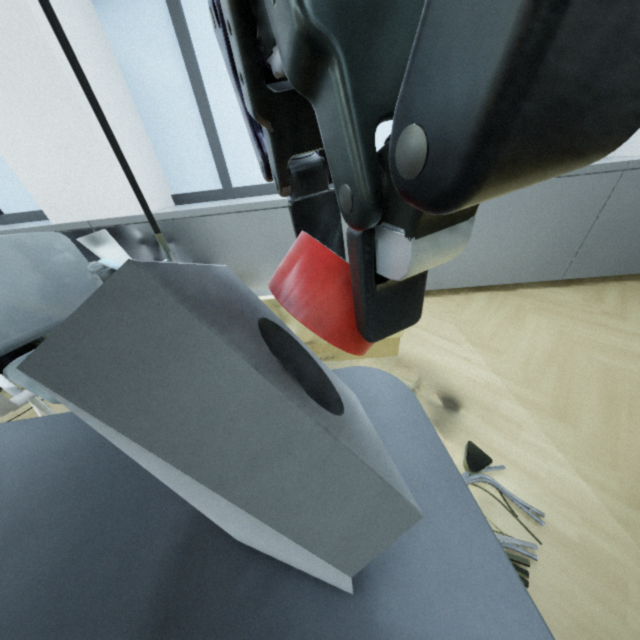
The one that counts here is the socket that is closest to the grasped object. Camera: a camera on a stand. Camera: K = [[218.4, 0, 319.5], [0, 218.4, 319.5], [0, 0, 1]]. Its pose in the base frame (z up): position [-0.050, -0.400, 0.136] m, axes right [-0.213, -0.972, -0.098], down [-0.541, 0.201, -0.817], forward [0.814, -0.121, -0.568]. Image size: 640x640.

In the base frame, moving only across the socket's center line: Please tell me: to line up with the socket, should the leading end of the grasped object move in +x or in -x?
-x
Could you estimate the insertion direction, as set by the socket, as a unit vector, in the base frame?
[-0.18, 0.85, -0.50]
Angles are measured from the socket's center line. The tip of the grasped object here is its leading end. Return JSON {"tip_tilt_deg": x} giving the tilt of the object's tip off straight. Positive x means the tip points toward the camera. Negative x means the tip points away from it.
{"tip_tilt_deg": -12}
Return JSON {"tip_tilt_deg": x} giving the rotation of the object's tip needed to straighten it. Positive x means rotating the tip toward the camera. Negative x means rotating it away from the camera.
{"tip_tilt_deg": 12}
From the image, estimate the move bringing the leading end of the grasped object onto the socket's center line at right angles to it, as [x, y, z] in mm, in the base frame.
[-7.4, -5.0, -5.8]
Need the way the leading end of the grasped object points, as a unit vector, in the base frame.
[-0.11, 0.70, -0.71]
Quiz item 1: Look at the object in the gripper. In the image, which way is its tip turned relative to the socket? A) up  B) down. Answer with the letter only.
B
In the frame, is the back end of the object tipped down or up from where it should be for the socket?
up
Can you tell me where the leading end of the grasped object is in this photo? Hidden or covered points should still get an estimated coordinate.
(318, 315)
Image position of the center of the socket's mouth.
(303, 362)
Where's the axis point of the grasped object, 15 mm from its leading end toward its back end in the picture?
(339, 288)
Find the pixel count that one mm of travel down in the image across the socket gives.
2.3
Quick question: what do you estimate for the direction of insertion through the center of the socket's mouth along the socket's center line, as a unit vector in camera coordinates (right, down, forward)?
[-0.74, 0.67, 0.04]
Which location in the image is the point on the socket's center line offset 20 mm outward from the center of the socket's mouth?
(337, 331)
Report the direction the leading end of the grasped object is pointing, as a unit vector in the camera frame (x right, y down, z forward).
[-0.59, 0.78, 0.23]
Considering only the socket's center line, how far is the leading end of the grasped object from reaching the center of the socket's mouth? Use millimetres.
18.7 mm
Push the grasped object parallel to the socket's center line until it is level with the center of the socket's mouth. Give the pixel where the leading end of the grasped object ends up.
(287, 344)
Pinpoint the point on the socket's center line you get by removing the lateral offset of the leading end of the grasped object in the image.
(334, 333)
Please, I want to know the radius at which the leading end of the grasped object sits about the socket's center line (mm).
10.6
